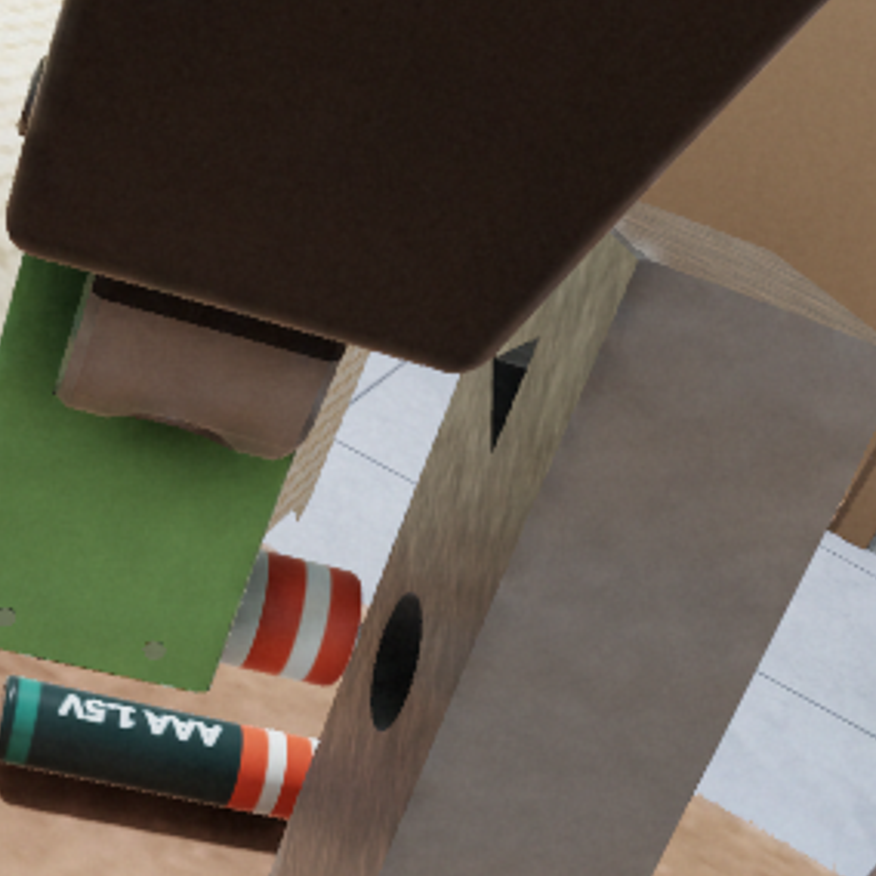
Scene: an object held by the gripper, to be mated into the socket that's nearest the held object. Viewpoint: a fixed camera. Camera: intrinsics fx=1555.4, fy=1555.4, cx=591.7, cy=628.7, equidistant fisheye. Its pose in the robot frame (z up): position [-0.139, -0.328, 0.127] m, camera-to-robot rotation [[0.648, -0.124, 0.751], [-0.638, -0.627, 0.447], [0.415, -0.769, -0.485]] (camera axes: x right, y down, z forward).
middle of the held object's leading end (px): [355, 633]
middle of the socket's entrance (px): [395, 661]
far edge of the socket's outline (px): [376, 656]
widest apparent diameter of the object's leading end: 116 px
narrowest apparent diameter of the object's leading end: 30 px
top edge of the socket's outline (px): [411, 592]
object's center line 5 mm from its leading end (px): [301, 620]
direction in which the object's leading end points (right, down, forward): [0.89, 0.22, 0.40]
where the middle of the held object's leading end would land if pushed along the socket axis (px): [403, 644]
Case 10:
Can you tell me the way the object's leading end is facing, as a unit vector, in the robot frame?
[0.85, -0.53, 0.01]
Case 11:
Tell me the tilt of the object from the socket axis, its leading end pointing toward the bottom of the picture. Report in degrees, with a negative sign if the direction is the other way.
0
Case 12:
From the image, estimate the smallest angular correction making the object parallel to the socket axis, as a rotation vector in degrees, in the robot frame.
[0, 0, 0]
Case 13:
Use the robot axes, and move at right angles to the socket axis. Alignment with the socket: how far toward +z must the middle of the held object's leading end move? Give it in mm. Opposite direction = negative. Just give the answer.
-2
